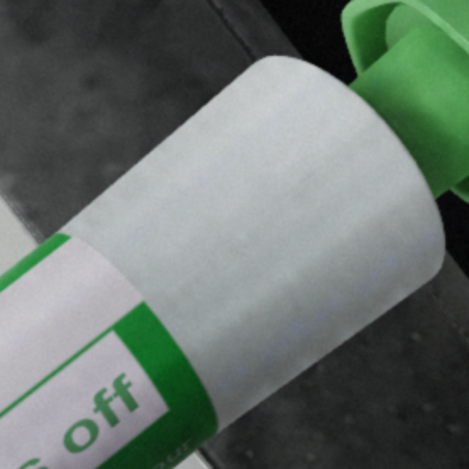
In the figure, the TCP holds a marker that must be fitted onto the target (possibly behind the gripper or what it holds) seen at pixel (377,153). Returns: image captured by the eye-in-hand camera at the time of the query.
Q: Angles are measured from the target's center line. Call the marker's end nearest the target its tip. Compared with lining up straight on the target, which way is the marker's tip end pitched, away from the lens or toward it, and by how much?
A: Away from the lens, 5°
